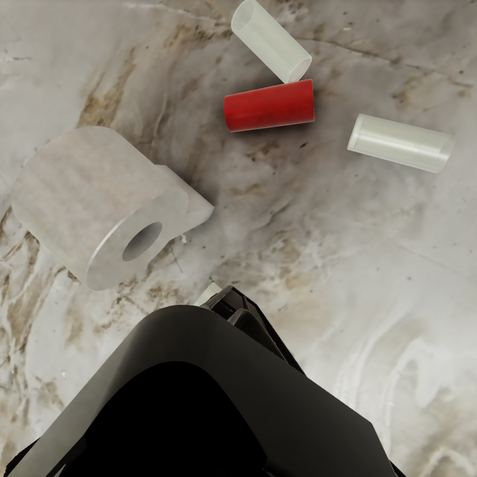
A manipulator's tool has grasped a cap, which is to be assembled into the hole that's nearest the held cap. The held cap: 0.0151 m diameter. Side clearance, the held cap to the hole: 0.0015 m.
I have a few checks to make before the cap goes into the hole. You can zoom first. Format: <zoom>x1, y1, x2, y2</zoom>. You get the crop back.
<zoom>50, 200, 210, 360</zoom>
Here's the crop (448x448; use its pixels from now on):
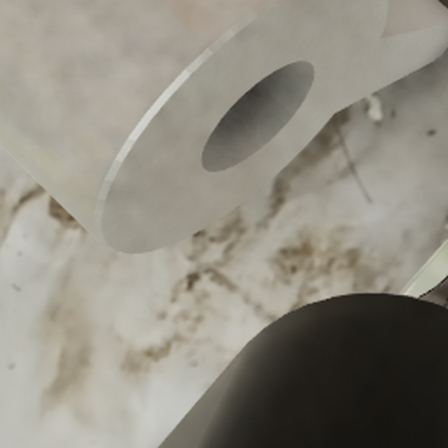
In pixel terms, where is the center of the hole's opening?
(260, 117)
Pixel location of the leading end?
(415, 276)
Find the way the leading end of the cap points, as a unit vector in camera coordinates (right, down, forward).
[-0.75, -0.66, 0.01]
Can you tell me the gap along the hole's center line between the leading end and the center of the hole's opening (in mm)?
28 mm
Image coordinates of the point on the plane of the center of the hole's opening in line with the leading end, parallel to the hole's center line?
(251, 126)
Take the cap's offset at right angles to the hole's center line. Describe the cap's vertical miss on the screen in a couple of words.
Too far down
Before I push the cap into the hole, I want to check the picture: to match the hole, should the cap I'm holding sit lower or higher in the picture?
higher
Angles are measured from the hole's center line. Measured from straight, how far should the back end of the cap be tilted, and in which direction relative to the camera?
8°, toward the camera
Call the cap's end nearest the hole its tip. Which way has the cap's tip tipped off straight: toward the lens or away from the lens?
Toward the lens, by 8°.
